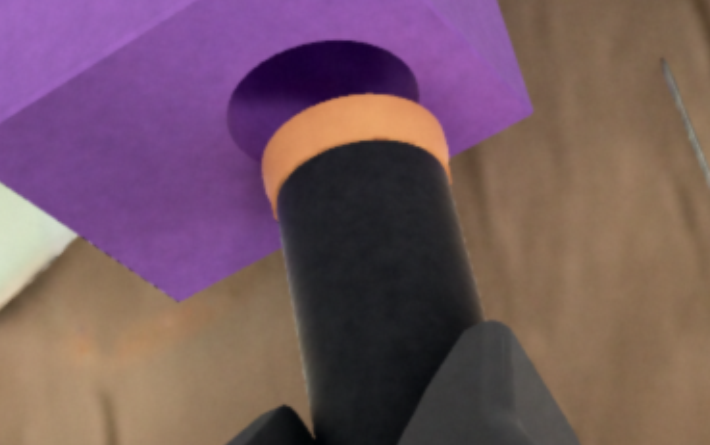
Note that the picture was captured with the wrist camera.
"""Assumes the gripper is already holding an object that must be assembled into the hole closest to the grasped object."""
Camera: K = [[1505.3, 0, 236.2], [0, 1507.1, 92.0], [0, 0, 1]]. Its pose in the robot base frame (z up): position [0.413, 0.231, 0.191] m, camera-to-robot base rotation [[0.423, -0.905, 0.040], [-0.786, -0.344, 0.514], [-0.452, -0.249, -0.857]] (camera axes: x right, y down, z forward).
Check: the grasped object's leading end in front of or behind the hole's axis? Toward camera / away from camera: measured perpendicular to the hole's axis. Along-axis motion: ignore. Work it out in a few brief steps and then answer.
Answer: Leading end at (352, 152), hole at (323, 109)
Gap along the axis ≈ 1.8 mm
Pushed straight in, it lands at (349, 140)
Its miss has a component of 35.6 px away from the viewer
Scale that way ≈ 6.4 px/mm
Offset = 35.6 / 6.4 = 5.6 mm
Final answer: behind
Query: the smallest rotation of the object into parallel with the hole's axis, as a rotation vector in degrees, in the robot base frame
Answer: [-1, 1, 0]
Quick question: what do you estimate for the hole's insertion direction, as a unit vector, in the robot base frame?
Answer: [0.64, 0.69, -0.35]
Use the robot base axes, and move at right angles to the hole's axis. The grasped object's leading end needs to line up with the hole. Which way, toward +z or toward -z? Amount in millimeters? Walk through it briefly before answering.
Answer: Move to the right ≈ -2.0 mm, along [0.60, -0.73, -0.34]
Move away from the viewer ≈ -5.6 mm, along [-0.49, 0.01, -0.87]
z: -2.0 × -0.34 + -5.6 × -0.87 = 5.6 mm
Final answer: +z, 5.6 mm
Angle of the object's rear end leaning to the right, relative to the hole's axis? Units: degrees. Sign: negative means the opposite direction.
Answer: 0
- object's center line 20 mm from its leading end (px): (388, 315)
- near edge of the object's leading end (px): (340, 93)
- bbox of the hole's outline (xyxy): [226, 40, 418, 172]
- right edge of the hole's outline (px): (418, 89)
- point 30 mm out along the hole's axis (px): (374, 361)
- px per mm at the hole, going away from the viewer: 6.6
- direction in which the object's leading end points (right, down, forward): [-0.12, -0.73, 0.67]
